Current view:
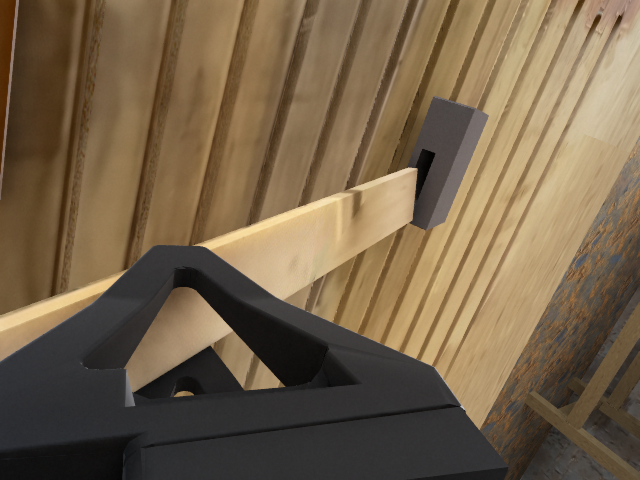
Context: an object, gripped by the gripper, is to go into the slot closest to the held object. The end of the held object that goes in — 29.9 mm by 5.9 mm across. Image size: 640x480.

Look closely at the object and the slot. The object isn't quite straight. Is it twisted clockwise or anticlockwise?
anticlockwise
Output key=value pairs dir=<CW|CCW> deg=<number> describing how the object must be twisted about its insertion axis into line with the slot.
dir=CW deg=14
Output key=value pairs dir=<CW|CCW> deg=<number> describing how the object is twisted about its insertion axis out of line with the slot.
dir=CCW deg=14
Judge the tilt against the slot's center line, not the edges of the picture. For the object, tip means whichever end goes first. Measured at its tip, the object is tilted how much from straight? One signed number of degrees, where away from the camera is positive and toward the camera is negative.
-6°
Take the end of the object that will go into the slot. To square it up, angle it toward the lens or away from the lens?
Away from the lens
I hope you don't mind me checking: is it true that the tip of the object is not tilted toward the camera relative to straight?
No
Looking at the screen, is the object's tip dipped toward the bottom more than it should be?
No
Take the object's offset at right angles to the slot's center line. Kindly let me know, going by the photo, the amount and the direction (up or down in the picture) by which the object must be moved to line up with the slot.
Up, 8.4 mm
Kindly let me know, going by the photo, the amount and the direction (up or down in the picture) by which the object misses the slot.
Down, 8.4 mm
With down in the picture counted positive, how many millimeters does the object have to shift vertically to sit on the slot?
-8.4 mm
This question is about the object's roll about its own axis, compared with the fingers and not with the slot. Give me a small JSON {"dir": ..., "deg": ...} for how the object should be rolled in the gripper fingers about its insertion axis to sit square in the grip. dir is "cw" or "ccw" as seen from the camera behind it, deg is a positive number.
{"dir": "cw", "deg": 15}
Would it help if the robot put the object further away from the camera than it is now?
No
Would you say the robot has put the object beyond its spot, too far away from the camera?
Yes
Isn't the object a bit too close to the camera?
No
